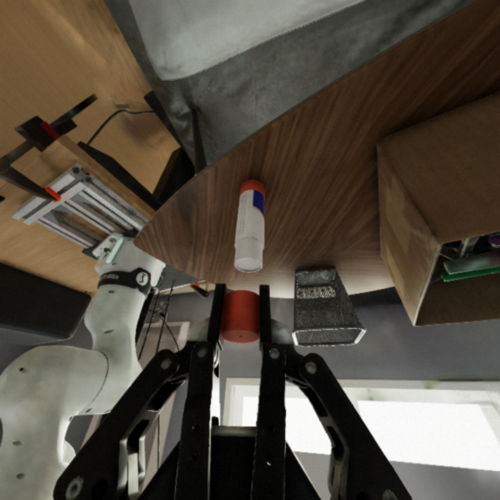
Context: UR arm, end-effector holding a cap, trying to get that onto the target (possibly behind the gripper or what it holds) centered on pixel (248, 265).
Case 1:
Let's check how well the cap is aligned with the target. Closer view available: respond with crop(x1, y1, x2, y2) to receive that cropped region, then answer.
crop(180, 230, 310, 360)
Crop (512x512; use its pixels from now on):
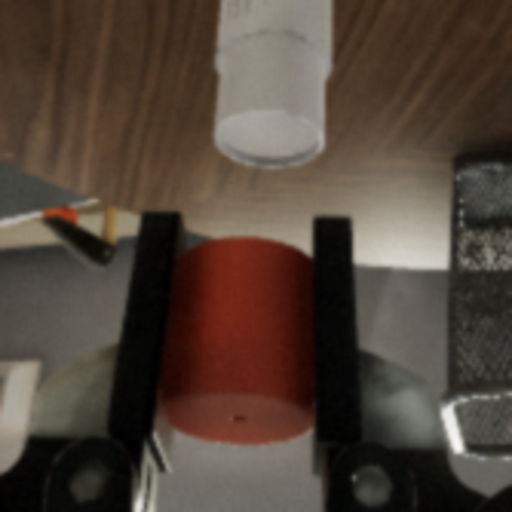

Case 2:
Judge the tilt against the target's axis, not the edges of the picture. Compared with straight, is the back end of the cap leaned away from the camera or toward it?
Toward the camera

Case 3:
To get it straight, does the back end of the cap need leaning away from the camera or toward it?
Away from the camera

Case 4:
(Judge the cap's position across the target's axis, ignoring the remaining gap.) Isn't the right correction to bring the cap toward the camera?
No

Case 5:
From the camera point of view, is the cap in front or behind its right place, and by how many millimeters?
In front, 2 mm

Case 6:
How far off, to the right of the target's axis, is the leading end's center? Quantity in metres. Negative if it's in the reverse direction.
-0.002

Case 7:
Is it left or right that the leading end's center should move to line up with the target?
Right
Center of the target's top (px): (268, 140)
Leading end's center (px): (248, 274)
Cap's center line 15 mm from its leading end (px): (243, 353)
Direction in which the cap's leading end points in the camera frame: [0.04, -0.73, 0.68]
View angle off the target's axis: 59°
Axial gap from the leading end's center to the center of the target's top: 0.030 m
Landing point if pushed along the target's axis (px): (257, 135)
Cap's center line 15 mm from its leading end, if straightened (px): (243, 357)
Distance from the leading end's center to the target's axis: 0.003 m
